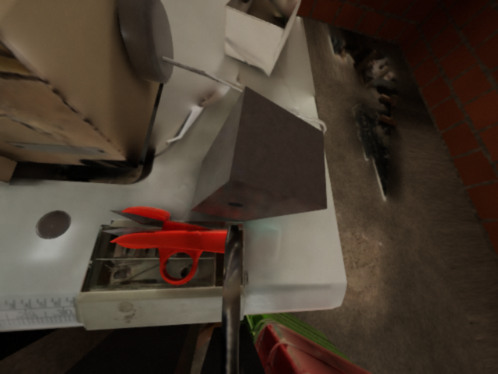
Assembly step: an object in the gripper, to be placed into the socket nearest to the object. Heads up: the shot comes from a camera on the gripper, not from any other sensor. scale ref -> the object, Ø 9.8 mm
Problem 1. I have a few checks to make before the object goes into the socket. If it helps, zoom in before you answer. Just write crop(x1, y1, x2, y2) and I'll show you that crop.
crop(170, 190, 280, 300)
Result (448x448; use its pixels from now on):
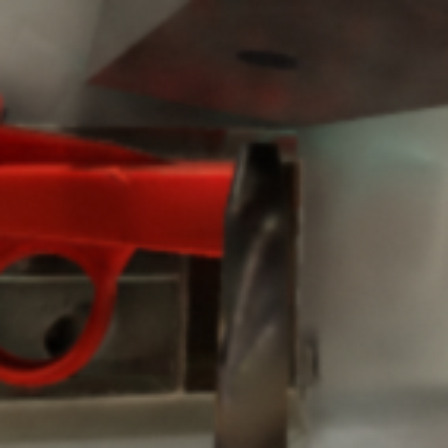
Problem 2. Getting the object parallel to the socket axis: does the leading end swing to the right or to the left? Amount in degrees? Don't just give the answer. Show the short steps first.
Leading end at [258, 145]
30 mm back along its center line: [252, 363]
If it were straight, that would be at [226, 362]
The difference has a component of 26.3 px to the right
At about 7.09 px/mm, that's 26.3 / 7.09 = 3.7 mm
Its back end leans asin(3.7 / 30) = 7° that way, so its leading end points to the left
So: Right, 7°
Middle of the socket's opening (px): [269, 60]
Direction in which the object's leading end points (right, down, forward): [-0.01, -0.94, 0.34]
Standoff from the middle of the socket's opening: 13.2 mm
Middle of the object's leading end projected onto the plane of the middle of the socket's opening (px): [270, 62]
